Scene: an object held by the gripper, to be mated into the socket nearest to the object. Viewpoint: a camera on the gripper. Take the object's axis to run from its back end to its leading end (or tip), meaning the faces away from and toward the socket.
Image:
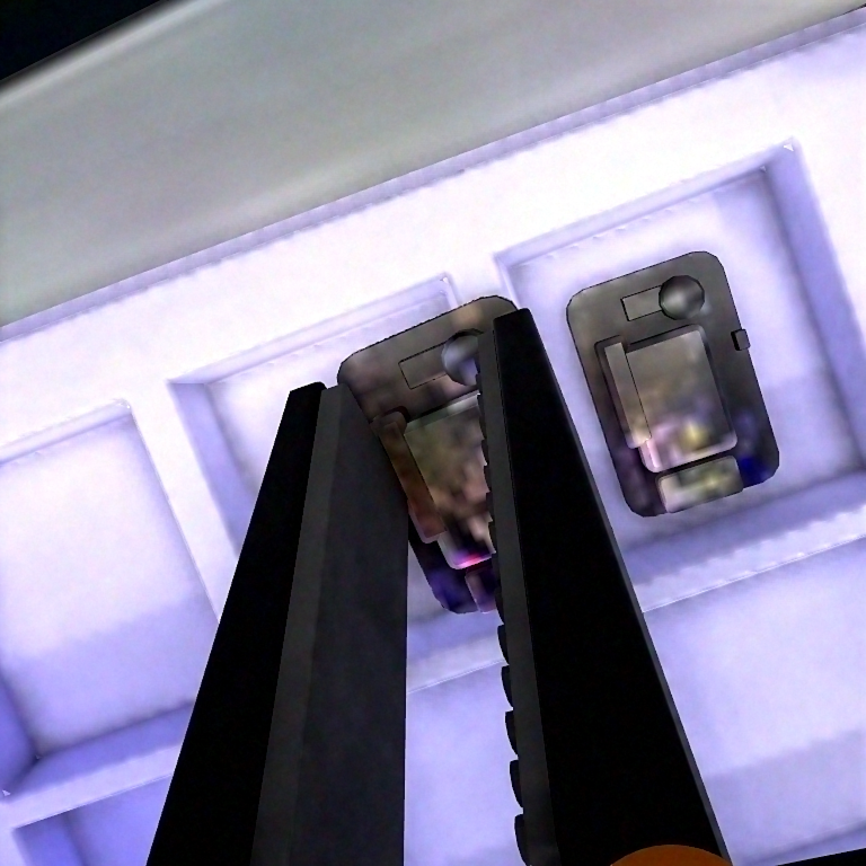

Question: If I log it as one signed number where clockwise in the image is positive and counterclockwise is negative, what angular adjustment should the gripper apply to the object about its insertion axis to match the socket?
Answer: 2.6°
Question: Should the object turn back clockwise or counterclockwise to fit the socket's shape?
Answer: clockwise
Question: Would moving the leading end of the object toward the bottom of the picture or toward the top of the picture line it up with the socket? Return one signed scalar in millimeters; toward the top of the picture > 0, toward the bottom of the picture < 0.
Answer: -8.3
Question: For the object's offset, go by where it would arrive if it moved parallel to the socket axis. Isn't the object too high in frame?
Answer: Yes
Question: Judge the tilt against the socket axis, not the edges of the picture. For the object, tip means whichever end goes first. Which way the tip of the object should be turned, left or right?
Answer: It should be turned to the left.
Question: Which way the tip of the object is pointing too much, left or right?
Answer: It points too much to the right.
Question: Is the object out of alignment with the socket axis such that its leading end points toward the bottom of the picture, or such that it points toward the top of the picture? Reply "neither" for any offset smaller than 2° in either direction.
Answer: Up
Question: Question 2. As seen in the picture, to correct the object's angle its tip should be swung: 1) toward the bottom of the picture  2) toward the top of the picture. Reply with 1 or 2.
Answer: 1
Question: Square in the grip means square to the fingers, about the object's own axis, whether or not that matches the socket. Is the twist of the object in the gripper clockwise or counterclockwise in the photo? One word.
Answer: counterclockwise
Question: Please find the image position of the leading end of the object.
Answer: x=477, y=459
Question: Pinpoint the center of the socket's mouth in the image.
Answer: x=370, y=493
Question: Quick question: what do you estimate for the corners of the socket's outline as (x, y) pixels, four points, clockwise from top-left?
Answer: x=164, y=381, x=448, y=271, x=573, y=605, x=296, y=701
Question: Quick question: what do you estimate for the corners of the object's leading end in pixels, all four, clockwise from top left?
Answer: x=328, y=363, x=509, y=284, x=623, y=555, x=447, y=618
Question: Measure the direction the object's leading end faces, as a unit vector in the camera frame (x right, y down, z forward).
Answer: [0.12, -0.24, 0.96]
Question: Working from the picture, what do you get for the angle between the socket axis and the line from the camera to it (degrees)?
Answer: 12.9°
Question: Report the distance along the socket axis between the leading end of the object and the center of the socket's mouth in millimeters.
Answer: Hard to tell from nearly end-on: probably 11 to 26 mm. A side view would help.
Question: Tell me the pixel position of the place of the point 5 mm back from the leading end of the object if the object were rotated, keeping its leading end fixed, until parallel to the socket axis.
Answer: x=476, y=465
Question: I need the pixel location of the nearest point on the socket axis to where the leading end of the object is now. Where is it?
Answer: x=354, y=518
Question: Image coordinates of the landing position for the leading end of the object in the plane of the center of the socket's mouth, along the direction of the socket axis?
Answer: x=477, y=442
